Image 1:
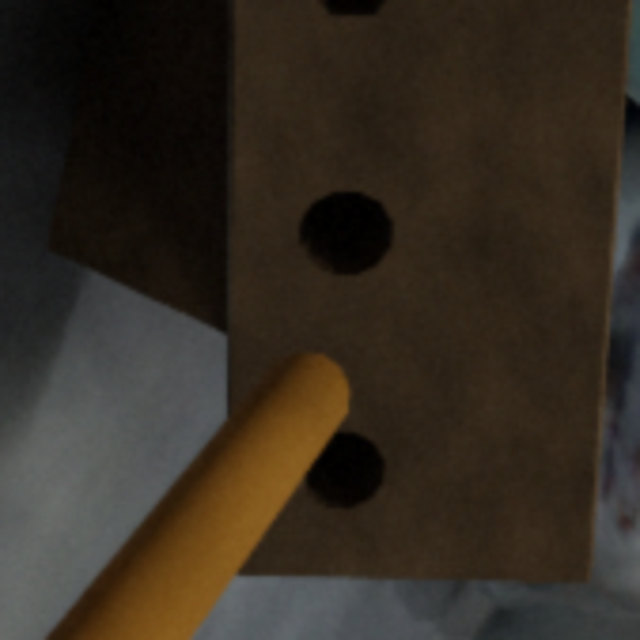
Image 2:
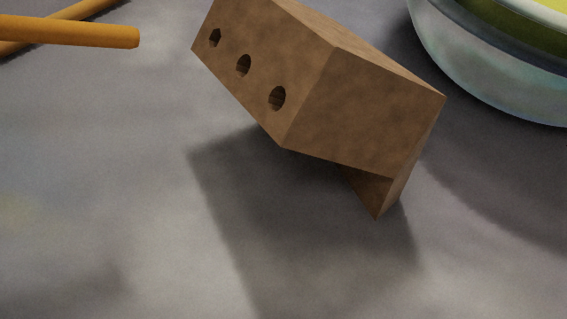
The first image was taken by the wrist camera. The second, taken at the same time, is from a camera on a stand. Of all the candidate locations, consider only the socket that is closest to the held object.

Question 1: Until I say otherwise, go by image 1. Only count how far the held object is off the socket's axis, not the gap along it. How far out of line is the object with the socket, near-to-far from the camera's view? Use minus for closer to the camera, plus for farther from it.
-3 mm
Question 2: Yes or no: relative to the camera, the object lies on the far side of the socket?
No
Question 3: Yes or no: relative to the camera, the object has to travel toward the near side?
No
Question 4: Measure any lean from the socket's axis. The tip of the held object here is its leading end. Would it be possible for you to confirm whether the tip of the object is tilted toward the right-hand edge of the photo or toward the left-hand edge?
It is tilted toward the right-hand edge.
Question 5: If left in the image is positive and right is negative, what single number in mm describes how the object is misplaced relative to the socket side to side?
+4 mm
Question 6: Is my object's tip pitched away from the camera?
Yes.
